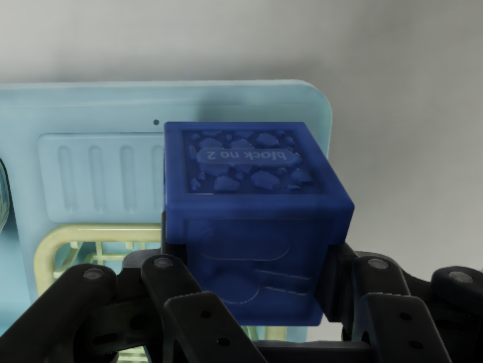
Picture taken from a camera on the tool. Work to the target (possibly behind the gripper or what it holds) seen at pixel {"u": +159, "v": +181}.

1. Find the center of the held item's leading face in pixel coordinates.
[228, 178]
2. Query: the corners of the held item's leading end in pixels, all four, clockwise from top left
[163, 119], [306, 119], [284, 228], [162, 227]
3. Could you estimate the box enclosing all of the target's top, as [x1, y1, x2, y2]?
[34, 130, 288, 226]
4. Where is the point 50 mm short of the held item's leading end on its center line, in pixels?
[249, 264]
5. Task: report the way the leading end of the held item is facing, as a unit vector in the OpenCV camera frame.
[0.02, -0.55, 0.83]
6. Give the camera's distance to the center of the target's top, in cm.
23.4 cm
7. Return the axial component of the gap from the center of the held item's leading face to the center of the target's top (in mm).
39 mm
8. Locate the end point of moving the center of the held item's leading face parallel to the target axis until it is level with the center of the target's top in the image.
[222, 147]
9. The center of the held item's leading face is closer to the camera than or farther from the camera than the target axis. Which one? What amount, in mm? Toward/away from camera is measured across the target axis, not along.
Closer, 19 mm
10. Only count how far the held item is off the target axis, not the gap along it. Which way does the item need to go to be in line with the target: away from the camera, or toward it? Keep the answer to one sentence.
It needs to go away from the camera.
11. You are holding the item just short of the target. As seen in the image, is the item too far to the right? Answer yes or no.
Yes
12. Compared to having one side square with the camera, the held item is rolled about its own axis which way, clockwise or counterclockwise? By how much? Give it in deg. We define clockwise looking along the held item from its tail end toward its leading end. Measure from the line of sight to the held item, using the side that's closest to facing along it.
Clockwise, 16 degrees
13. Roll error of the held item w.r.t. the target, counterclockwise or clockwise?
Clockwise
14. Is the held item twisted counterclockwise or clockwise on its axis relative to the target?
Clockwise
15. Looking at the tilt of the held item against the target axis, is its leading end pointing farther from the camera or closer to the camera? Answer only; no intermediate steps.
Closer
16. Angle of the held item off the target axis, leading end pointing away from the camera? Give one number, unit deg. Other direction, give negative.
-11
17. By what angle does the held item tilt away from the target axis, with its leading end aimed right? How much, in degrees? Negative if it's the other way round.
-4
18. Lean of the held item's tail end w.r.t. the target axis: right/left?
Right
